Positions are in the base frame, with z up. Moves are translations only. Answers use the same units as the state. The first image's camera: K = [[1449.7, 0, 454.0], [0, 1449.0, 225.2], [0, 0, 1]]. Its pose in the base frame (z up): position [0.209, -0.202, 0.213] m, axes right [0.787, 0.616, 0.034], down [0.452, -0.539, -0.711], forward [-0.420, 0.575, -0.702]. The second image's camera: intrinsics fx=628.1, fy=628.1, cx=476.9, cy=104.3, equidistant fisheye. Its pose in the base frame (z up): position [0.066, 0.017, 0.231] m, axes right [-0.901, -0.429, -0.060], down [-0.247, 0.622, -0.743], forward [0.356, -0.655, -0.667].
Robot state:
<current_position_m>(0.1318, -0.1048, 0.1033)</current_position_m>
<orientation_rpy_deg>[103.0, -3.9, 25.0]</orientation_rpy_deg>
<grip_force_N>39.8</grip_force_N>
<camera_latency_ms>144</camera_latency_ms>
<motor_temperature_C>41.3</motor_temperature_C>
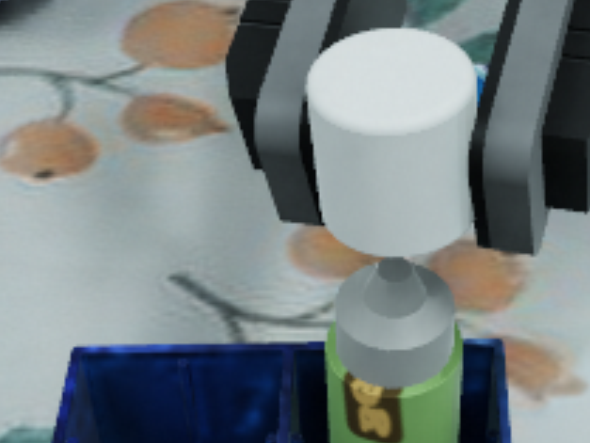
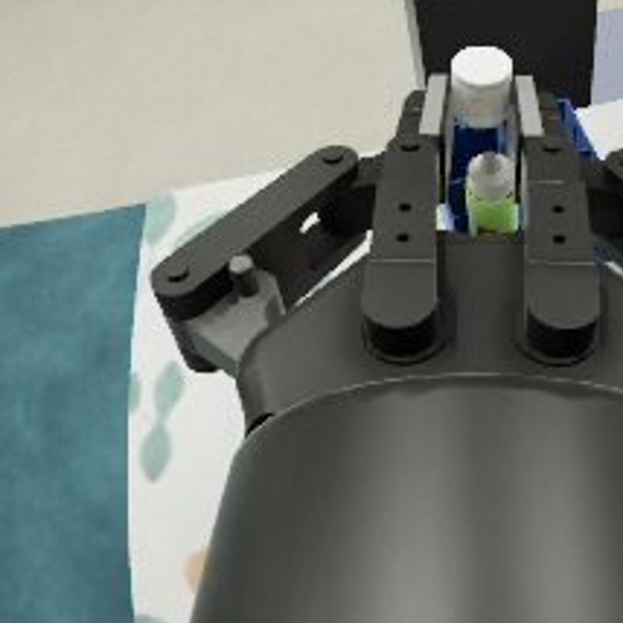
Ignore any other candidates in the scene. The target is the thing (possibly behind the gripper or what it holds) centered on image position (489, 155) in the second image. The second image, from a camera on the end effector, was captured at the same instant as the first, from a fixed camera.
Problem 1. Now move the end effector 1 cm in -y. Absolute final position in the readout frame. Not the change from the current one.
(0.1318, -0.1148, 0.1033)
